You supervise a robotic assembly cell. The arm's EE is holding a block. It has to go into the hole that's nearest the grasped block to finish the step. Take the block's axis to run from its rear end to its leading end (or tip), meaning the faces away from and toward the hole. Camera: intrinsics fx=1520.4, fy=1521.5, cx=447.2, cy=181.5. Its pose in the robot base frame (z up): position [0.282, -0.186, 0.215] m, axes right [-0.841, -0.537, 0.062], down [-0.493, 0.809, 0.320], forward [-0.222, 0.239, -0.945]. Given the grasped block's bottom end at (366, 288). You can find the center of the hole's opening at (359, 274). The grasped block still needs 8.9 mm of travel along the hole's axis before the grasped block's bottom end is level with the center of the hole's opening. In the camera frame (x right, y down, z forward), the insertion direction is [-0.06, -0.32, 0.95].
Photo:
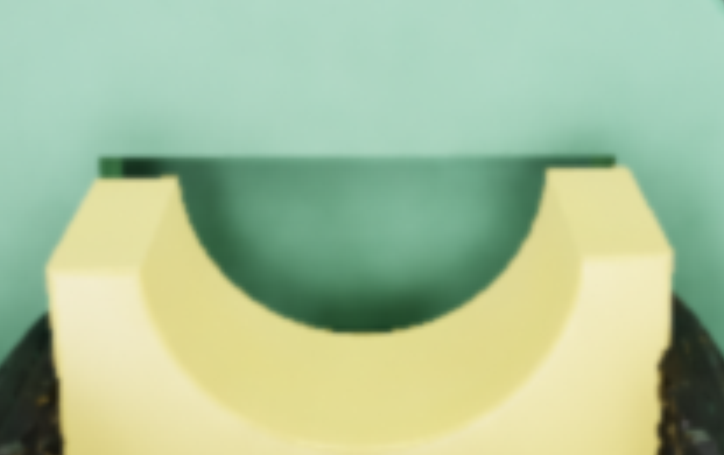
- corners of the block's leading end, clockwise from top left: (97, 176), (625, 164), (619, 392), (116, 407)
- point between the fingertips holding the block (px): (368, 318)
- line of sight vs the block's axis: 22 degrees
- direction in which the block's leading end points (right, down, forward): [-0.05, -0.30, 0.95]
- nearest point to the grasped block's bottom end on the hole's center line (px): (360, 304)
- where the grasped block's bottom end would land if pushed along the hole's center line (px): (365, 259)

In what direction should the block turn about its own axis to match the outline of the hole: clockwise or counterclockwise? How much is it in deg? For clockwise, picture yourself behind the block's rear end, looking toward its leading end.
clockwise, 1 degree

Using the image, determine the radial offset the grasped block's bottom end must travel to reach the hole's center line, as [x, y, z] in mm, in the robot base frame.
[-0.4, 2.0, 0.0]

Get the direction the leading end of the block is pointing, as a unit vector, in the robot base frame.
[-0.02, 0.01, -1.00]

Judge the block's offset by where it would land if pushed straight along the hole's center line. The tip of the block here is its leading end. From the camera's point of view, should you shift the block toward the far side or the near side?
The far side

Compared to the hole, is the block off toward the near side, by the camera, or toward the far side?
Toward the near side, 1.9 mm.
